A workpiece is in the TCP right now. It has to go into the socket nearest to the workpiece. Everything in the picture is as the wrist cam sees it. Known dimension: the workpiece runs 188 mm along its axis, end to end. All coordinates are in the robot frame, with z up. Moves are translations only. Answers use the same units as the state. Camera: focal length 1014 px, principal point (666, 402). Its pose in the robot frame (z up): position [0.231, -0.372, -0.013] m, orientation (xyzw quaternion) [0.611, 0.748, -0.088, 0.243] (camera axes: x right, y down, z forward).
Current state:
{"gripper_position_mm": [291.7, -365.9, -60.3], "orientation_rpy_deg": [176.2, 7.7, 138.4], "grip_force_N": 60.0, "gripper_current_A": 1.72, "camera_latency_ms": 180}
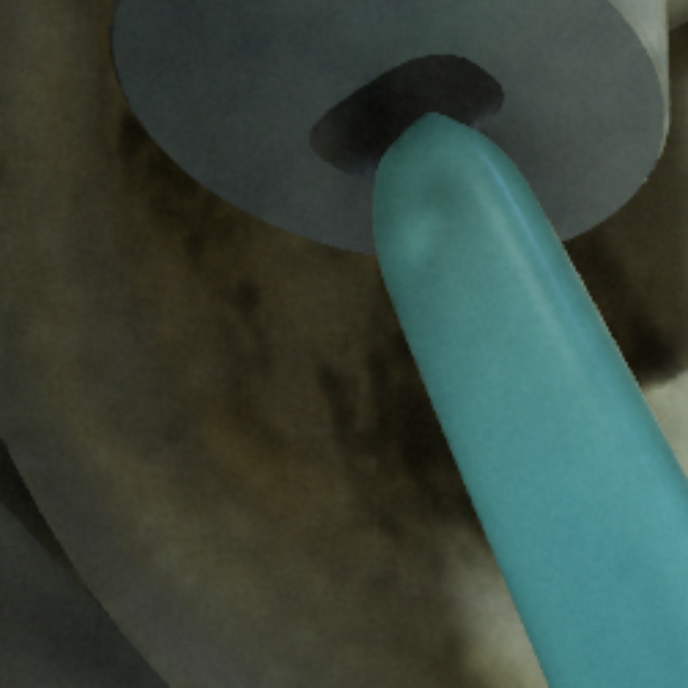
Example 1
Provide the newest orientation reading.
[176.2, 7.7, 138.4]
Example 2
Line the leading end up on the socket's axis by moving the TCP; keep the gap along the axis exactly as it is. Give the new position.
[292.0, -366.7, -60.1]
